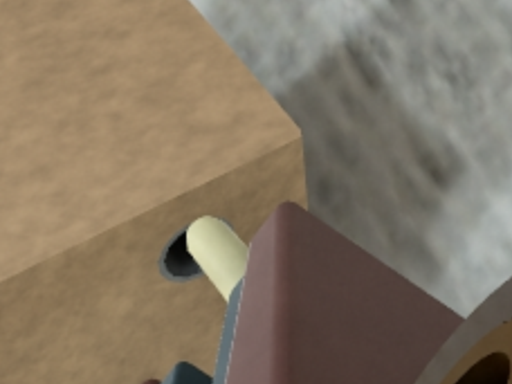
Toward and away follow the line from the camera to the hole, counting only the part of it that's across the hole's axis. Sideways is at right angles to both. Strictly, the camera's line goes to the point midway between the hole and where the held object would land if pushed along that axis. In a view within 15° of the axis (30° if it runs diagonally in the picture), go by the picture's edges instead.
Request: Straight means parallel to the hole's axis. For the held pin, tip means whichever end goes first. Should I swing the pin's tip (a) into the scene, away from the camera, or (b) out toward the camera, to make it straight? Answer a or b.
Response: a
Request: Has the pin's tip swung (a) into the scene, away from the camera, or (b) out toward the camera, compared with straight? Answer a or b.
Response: b
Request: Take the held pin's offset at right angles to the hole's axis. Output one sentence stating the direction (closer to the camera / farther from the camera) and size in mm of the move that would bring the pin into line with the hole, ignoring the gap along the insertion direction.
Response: Move it 7 mm farther from the camera.
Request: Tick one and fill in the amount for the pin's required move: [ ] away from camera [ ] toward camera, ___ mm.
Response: Away from camera, 7 mm
